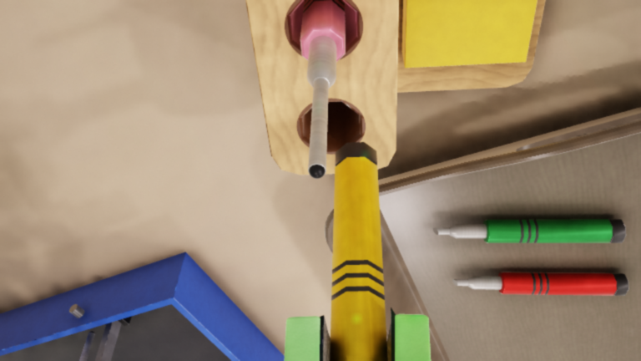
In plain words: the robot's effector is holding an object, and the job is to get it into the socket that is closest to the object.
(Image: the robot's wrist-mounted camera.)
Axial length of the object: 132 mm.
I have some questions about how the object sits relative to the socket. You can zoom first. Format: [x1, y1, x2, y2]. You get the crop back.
[240, 30, 500, 290]
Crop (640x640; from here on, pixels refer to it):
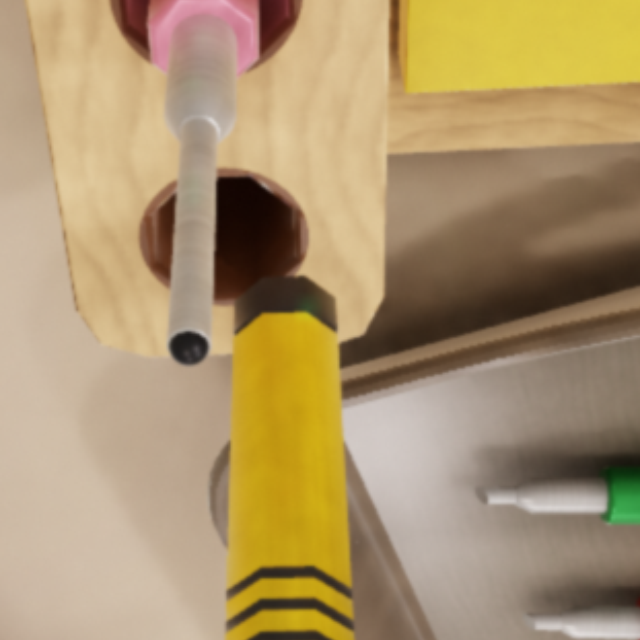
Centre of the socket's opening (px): [223, 239]
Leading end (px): [285, 310]
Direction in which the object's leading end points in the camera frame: [0.04, -0.69, 0.73]
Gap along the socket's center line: 21.2 mm
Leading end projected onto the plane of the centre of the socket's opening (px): [282, 216]
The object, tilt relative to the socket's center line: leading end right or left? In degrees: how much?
Right, 0.6 deg
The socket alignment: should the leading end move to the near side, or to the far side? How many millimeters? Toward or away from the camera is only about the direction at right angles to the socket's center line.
Far side, 4.0 mm
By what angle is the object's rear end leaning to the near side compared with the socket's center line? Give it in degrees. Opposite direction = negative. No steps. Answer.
-2.0
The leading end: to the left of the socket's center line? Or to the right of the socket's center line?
Right
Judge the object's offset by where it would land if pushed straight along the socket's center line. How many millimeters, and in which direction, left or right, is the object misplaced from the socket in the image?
8.4 mm, right
